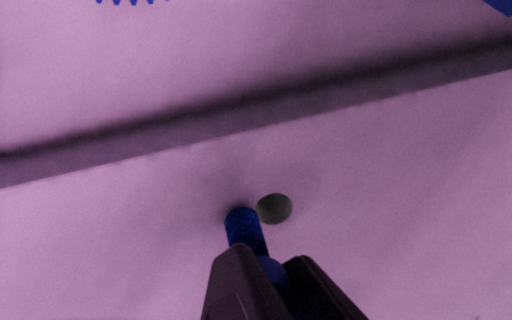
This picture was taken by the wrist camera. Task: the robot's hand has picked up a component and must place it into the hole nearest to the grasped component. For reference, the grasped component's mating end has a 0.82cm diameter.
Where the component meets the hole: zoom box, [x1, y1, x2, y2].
[160, 130, 320, 290]
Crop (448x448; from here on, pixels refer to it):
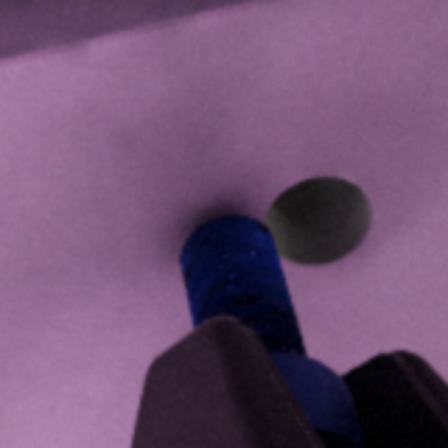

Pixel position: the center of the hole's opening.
[318, 223]

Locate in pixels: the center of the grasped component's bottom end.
[227, 250]

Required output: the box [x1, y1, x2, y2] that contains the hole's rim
[267, 179, 370, 264]

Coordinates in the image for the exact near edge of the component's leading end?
[215, 213]

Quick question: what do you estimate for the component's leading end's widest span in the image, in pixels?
97 px

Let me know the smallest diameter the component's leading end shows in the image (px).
76 px

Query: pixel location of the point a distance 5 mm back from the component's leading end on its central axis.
[235, 288]

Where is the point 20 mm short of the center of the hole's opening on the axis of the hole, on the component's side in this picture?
[369, 382]

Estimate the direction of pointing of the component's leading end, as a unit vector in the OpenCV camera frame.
[-0.16, -0.53, 0.83]

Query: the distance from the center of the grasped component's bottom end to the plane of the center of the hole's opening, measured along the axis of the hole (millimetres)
1 mm

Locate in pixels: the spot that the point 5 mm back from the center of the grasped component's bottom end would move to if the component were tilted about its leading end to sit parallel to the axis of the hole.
[236, 288]
